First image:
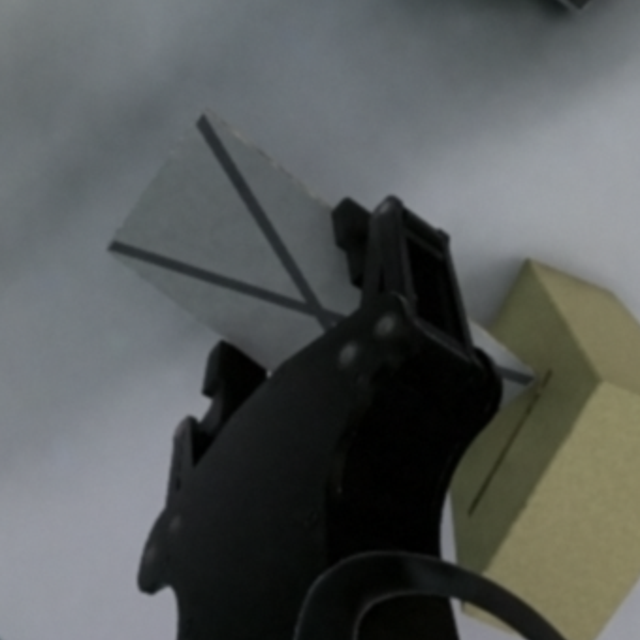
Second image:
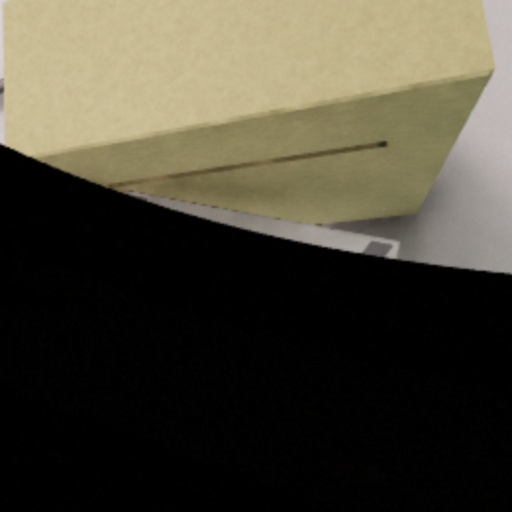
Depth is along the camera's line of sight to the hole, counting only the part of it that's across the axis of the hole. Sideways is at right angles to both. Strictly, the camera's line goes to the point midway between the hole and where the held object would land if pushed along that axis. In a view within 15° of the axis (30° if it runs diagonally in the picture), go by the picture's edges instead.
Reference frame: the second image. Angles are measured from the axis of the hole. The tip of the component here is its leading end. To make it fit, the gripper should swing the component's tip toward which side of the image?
Left
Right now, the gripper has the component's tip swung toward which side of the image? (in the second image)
Right
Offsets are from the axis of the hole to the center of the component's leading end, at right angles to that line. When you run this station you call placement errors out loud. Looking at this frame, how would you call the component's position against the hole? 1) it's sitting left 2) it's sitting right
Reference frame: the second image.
2
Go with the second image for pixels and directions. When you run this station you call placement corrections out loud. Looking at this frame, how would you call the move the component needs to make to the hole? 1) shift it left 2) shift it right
1
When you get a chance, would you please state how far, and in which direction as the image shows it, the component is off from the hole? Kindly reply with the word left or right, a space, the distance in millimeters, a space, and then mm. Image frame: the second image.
right 2.3 mm
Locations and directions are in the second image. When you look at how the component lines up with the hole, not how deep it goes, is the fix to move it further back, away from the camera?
No
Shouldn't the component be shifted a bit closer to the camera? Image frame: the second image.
Yes
